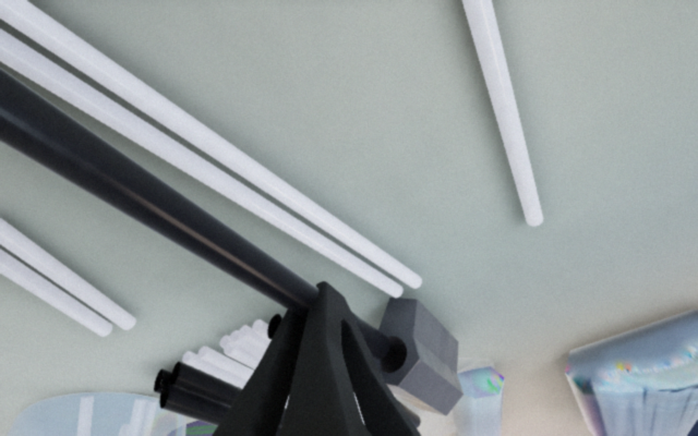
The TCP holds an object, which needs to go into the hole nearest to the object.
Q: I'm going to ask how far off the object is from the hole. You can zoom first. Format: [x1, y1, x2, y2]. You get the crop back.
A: [330, 300, 440, 410]
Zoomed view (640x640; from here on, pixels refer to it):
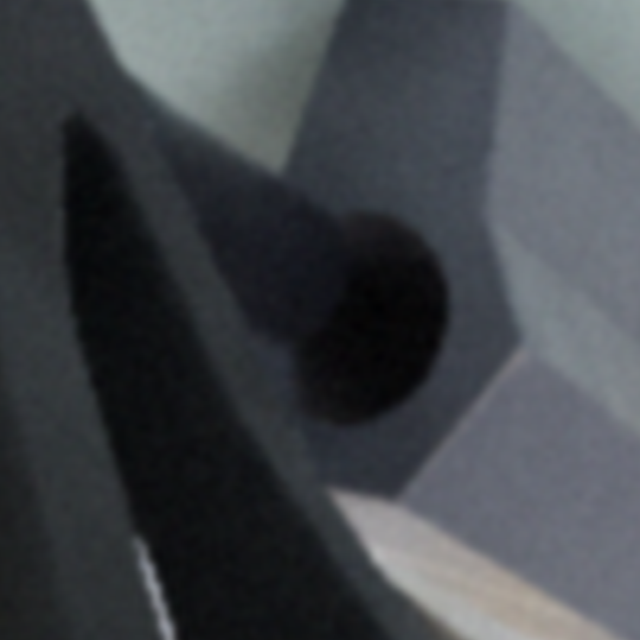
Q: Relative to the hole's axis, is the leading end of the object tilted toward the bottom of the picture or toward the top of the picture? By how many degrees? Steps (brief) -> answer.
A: Leading end at [281, 270]
10 mm back along its center line: [216, 229]
If it were straight, that would be at [218, 226]
The difference has a component of 4.1 px toward the bottom of the picture
At about 14.22 px/mm, that's 4.1 / 14.22 = 0.3 mm
Its rear end leans asin(0.3 / 10) = 2° that way, so its leading end points toward the top of the picture
So: Up, 2°
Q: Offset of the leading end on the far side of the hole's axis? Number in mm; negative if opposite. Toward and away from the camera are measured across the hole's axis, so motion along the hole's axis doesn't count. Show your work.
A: Leading end at [281, 270], hole at [349, 316]
Gap along the axis ≈ 1.2 mm
Pushed straight in, it lands at [288, 275]
Its miss has a component of 73.0 px to the far side
Scale that way ≈ 11.88 px/mm
Offset = 73.0 / 11.88 = 6.1 mm
So: 6.1
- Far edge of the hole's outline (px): [273, 262]
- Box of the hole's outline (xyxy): [253, 210, 449, 426]
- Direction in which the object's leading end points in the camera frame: [0.51, 0.51, 0.69]
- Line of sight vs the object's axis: 32°
